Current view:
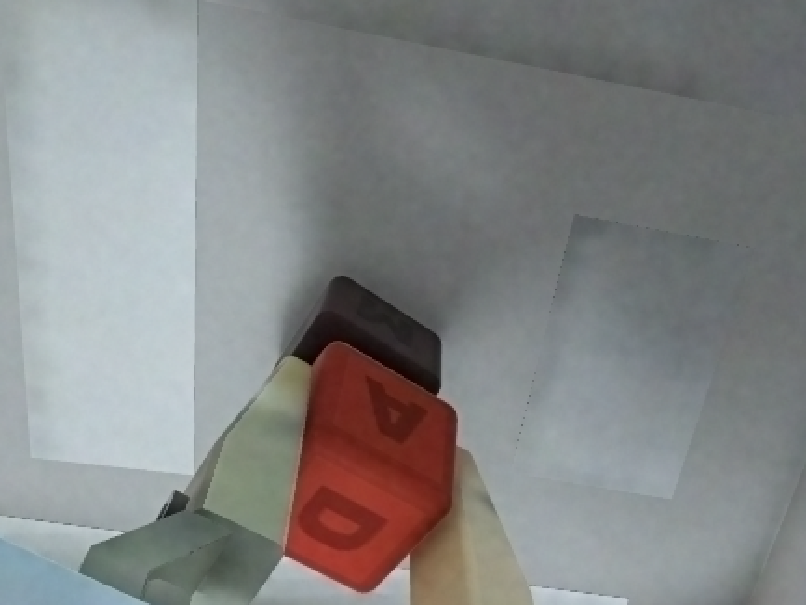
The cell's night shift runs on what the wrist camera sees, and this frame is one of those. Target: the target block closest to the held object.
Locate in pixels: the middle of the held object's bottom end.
[360, 418]

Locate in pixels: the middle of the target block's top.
[346, 404]

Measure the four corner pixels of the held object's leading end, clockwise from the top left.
[335, 333], [460, 406], [382, 493], [264, 429]

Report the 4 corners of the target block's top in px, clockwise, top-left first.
[323, 314], [441, 388], [367, 487], [253, 420]

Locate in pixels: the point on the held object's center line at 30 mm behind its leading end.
[342, 508]

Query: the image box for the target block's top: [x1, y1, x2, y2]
[253, 314, 441, 487]

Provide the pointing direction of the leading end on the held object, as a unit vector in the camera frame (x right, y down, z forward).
[0.05, -0.58, 0.82]

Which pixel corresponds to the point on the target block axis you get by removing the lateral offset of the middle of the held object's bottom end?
[343, 416]

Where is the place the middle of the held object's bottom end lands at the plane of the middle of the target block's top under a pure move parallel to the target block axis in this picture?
[362, 406]

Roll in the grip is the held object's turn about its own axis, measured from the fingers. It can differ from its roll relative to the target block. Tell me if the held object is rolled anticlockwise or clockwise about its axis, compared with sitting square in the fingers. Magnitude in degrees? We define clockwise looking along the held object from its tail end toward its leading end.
clockwise, 1 deg

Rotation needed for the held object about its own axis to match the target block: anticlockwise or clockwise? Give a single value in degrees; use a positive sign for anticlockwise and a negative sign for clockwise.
1

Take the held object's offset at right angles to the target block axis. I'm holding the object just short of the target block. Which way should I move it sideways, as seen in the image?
Left.

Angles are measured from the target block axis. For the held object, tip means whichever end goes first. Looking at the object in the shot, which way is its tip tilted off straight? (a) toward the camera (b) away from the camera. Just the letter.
a

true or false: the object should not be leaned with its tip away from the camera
false
